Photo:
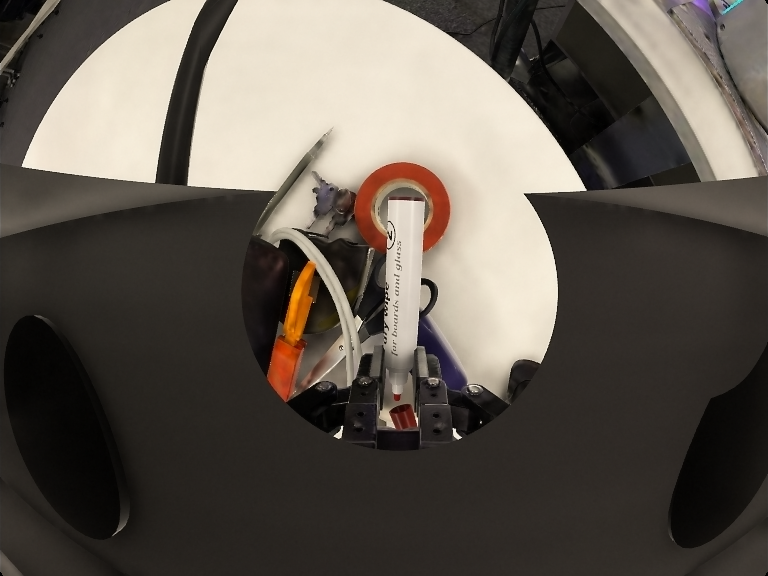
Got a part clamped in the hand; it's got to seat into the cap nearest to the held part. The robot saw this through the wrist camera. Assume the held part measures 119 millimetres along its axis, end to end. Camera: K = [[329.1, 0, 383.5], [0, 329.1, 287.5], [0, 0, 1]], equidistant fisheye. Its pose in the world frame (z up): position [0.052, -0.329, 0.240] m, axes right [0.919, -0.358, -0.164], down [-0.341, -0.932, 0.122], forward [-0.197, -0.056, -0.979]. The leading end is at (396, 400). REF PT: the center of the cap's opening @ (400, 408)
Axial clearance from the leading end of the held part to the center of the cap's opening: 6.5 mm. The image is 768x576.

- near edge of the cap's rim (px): (401, 411)
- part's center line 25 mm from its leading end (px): (399, 364)
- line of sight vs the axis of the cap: 72°
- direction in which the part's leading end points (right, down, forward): [-0.03, 0.97, 0.23]
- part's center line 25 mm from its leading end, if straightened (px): (384, 362)
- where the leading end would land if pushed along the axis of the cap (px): (400, 409)
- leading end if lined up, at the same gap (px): (397, 399)
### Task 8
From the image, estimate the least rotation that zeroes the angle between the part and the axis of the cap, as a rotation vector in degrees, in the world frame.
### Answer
[-12, 3, 22]
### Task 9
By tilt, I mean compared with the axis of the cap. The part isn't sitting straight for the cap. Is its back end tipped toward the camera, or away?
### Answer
Toward
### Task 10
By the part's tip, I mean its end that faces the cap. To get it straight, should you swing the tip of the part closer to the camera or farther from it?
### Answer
closer
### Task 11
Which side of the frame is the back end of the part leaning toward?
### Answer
Right
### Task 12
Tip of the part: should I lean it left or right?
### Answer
Right.
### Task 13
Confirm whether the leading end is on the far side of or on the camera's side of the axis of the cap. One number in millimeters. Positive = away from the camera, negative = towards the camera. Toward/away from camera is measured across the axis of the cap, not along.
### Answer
-2
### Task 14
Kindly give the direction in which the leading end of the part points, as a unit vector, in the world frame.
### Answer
[-0.41, -0.91, -0.10]
